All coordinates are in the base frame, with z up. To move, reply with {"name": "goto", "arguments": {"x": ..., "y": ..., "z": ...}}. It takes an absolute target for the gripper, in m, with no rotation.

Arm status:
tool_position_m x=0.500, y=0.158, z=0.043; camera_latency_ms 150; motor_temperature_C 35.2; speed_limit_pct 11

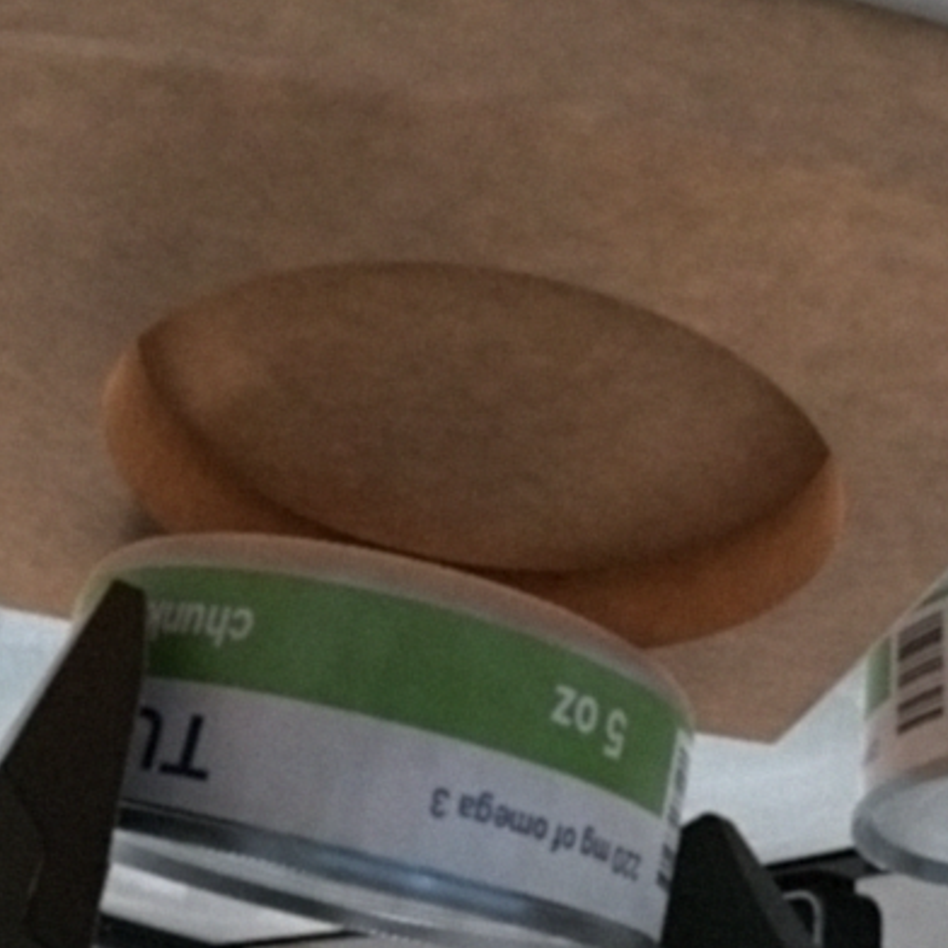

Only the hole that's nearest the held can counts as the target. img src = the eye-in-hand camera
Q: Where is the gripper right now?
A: x=0.500, y=0.158, z=0.043

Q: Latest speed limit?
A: 11%

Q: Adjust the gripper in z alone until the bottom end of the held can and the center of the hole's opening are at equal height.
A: {"name": "goto", "arguments": {"x": 0.500, "y": 0.158, "z": 0.036}}

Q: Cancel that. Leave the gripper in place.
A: {"name": "goto", "arguments": {"x": 0.500, "y": 0.158, "z": 0.043}}
